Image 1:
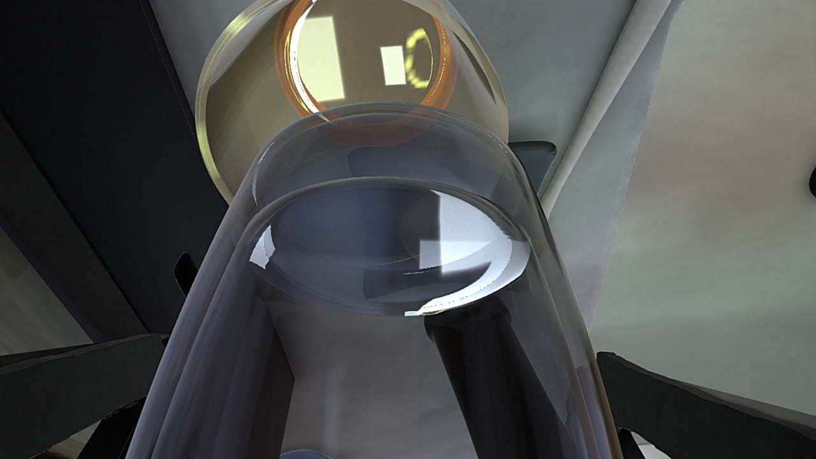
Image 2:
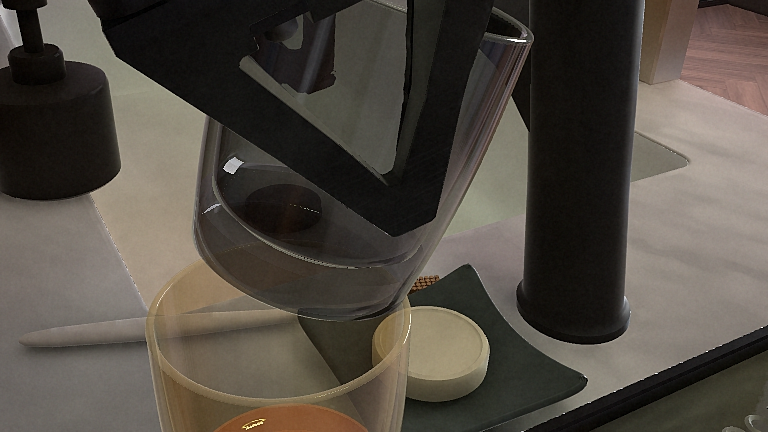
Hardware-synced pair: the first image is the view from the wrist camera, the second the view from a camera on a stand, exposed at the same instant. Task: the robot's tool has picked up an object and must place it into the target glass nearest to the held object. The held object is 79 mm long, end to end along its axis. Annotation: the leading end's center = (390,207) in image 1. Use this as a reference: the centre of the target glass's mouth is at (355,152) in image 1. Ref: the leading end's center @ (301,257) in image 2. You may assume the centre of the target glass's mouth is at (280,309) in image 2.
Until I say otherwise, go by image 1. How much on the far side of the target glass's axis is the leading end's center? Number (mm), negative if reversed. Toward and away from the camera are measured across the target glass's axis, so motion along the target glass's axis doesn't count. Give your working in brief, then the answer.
Image 1: leading end at (390,207), target glass at (355,152)
Image 2: leading end at (301,257), target glass at (280,309)
Let g be the gap along the axis, d the offset away from image 1's camera, and s the offset to the right in image 1
s ≈ 8.8 mm
In image 1 it looks 10.9 mm out along the axis: 0.46 g + 0.88 d - 0.08 s = 10.9
In image 2 it looks 14.0 mm out along the axis: 0.79 g + 0.12 d + 0.6 s = 14.0
Solving: g = 9.8 mm, d = 8.1 mm
Answer: 8.1

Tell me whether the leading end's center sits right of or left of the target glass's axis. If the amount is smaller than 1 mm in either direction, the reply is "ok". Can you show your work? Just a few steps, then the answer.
Leading end at (390,207), target glass at (355,152)
Gap along the axis ≈ 9.7 mm
Pushed straight in, it lands at (390,185)
Its miss has a component of 36.9 px right
Scale that way ≈ 4.18 px/mm
Offset = 36.9 / 4.18 = 8.8 mm
Answer: right

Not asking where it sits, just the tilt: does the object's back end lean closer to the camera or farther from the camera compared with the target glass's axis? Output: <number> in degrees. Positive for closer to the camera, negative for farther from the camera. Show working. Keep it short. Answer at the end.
Leading end at (390,207)
30 mm back along its center line: (386,333)
If it were straight, that would be at (391,305)
The difference has a component of 34.9 px farther from the camera
At about 3.72 px/mm, that's 34.9 / 3.72 = 9.4 mm
Its back end leans asin(9.4 / 30) = 18° that way, so its leading end points closer to the camera
Answer: -18

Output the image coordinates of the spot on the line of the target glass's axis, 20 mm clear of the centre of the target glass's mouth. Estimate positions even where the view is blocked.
(349,199)

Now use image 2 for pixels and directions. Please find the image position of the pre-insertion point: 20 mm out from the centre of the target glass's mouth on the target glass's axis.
(278,247)

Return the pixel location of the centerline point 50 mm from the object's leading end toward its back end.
(358,92)

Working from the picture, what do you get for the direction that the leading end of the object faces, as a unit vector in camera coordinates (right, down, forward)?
[-0.33, 0.86, 0.40]

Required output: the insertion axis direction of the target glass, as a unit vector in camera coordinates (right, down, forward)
[-0.04, 0.86, 0.51]

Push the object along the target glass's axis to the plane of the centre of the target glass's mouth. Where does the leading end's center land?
(301,285)
